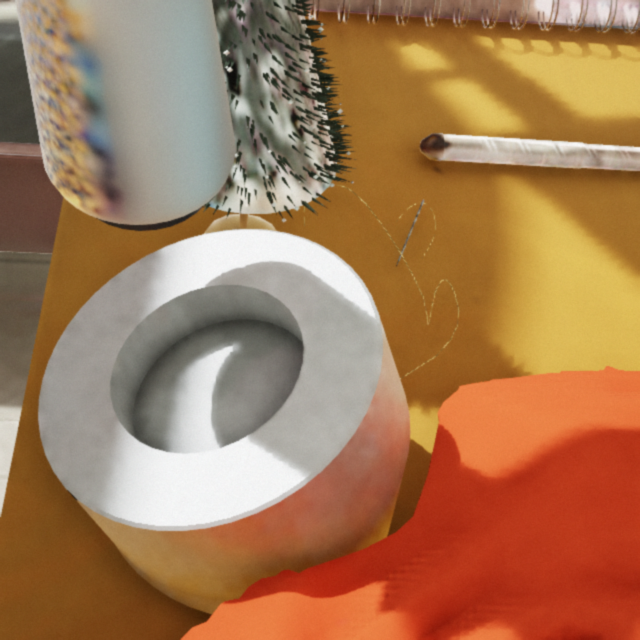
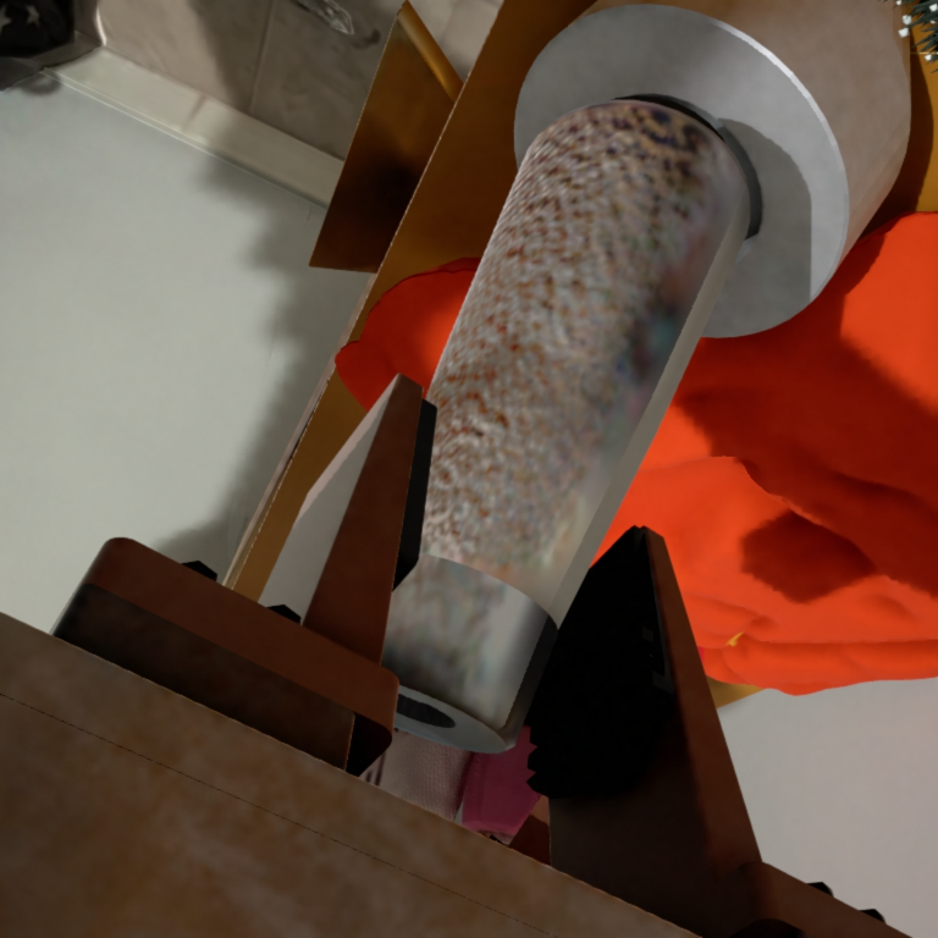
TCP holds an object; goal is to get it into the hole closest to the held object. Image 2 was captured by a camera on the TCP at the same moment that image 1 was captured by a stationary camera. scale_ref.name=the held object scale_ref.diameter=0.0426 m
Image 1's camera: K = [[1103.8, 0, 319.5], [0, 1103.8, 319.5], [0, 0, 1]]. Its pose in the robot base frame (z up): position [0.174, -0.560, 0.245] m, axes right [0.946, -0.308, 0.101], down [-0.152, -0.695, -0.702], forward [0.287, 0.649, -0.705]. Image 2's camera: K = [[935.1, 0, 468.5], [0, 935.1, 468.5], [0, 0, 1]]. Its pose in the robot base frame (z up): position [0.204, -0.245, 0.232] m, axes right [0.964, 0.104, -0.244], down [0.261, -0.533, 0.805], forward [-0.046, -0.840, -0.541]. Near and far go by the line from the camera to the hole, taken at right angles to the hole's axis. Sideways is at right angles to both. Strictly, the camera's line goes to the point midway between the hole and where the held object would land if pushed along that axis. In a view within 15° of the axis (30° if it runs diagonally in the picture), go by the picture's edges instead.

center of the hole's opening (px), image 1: (205, 364)
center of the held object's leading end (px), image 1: (145, 181)
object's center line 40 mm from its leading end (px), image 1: (123, 43)
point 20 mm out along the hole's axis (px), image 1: (177, 314)
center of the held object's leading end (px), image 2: (648, 165)
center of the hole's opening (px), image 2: (664, 192)
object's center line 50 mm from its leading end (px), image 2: (561, 370)
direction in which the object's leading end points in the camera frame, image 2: [0.37, -0.82, 0.44]
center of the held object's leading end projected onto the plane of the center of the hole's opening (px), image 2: (724, 84)
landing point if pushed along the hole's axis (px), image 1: (190, 267)
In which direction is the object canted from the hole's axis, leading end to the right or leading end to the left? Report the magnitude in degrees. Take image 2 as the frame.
left, 14°
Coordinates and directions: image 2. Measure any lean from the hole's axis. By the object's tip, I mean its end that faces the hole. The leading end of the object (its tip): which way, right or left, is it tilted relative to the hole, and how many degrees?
Left, 14°
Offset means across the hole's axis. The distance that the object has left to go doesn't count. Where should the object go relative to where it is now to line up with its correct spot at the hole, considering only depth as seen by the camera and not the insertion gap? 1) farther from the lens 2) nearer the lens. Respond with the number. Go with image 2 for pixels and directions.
1
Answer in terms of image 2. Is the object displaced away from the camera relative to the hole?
No
